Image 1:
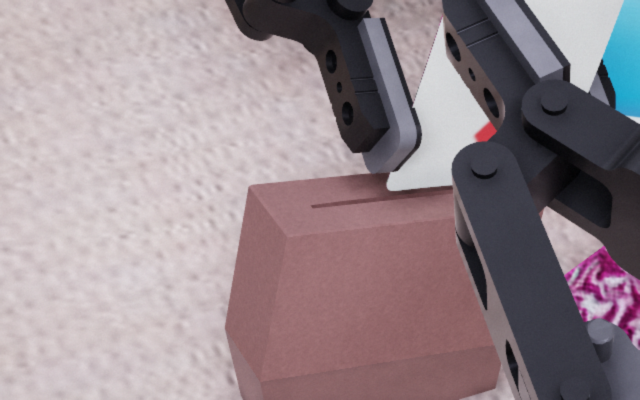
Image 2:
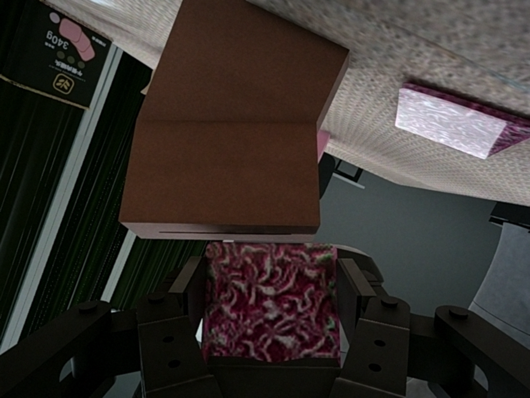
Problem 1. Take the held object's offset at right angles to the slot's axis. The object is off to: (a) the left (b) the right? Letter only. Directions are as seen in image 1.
b
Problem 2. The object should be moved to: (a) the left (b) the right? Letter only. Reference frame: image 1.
a
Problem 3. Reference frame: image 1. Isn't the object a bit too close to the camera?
No
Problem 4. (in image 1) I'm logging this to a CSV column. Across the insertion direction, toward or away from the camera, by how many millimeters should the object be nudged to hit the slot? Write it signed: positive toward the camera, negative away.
11
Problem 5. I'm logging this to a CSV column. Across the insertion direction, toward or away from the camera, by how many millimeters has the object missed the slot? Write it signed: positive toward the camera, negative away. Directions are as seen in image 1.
-11
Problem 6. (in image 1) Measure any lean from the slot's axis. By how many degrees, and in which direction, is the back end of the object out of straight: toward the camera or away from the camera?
6°, toward the camera
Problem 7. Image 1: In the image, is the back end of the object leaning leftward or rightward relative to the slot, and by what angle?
Rightward, 5°
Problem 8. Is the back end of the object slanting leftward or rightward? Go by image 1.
It slants rightward.
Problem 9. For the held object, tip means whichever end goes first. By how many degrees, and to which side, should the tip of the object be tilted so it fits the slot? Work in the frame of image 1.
5° to the right
